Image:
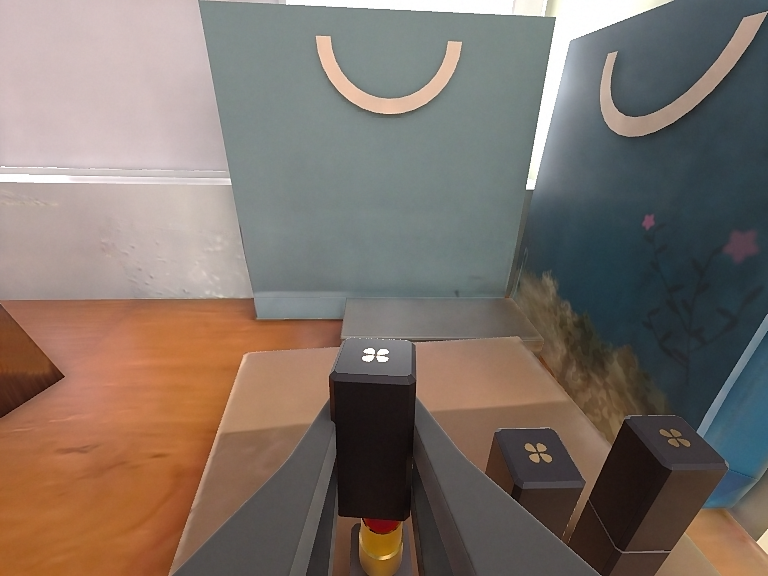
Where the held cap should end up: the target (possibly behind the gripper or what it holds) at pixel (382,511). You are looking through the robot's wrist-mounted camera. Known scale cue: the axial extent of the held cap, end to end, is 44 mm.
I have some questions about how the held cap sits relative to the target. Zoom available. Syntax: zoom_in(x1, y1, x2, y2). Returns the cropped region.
zoom_in(260, 320, 510, 570)
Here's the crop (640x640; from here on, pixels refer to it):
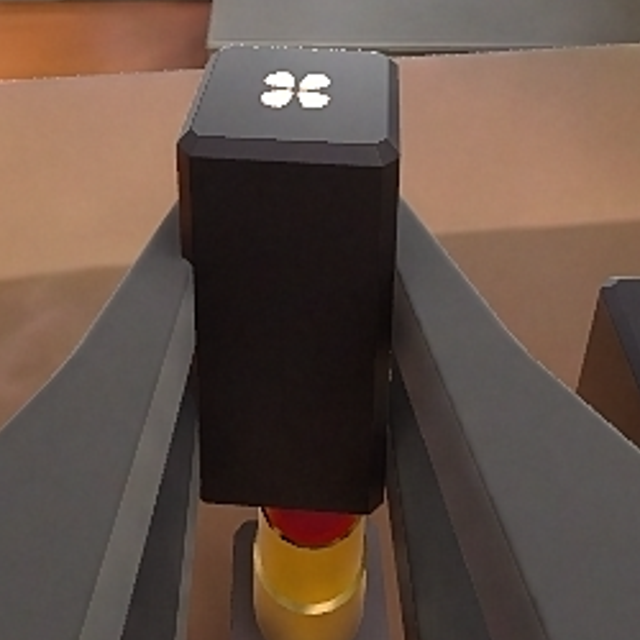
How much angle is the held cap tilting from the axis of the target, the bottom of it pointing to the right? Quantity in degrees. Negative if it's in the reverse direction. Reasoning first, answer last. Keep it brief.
Bottom at (295, 424)
30 mm back along its center line: (295, 206)
If it were straight, that would be at (299, 233)
The difference has a component of 4.9 px to the left
At about 9.72 px/mm, that's 4.9 / 9.72 = 0.5 mm
Its rear end leans asin(0.5 / 30) = 1° that way, so its bottom points to the right
Answer: +1
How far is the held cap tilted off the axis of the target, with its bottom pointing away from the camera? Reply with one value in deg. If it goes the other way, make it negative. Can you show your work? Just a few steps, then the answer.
If it were straight, the held cap would be seen about 34° from end-on
It's seen about 42° from end-on
Its rear end leans 42 - 34 = 8° further from the camera, so its bottom points nearer to the camera
Answer: -8
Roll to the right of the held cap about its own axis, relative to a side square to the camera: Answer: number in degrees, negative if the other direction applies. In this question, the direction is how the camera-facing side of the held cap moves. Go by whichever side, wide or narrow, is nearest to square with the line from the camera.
-5
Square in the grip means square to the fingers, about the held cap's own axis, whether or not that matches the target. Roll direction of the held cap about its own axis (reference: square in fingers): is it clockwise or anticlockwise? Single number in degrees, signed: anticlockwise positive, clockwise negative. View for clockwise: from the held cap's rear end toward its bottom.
-7
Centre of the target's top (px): (313, 491)
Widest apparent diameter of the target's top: 111 px
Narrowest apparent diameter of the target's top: 105 px
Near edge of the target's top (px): (311, 549)
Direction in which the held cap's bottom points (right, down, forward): [-0.01, 0.95, 0.32]
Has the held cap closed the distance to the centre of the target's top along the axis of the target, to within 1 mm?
No
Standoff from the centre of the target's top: 12.0 mm
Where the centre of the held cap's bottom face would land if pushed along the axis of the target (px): (293, 488)
